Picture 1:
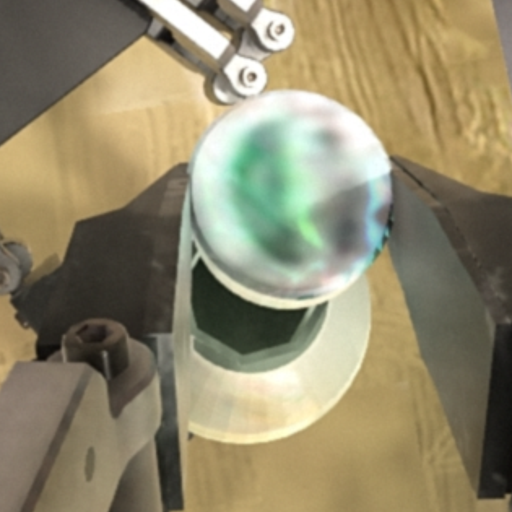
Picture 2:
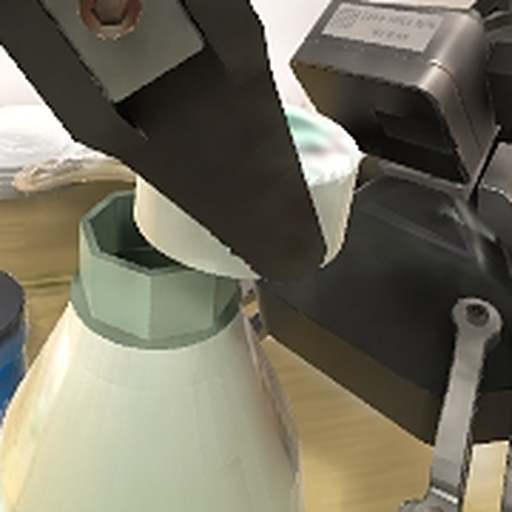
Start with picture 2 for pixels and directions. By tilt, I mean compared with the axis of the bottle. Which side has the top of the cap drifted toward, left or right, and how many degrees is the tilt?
Right, 3°

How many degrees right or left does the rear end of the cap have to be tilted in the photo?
3° left.

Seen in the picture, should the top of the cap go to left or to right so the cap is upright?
left

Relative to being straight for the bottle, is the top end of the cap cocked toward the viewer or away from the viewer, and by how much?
Away from the viewer, 2°

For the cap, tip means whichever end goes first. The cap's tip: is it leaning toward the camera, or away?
toward

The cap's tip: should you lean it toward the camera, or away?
away

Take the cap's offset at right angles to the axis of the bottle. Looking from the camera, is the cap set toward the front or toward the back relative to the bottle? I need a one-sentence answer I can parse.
It is set toward the front.

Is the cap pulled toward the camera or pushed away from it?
pulled

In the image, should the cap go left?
Yes

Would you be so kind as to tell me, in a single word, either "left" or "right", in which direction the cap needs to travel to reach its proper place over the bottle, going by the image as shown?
left
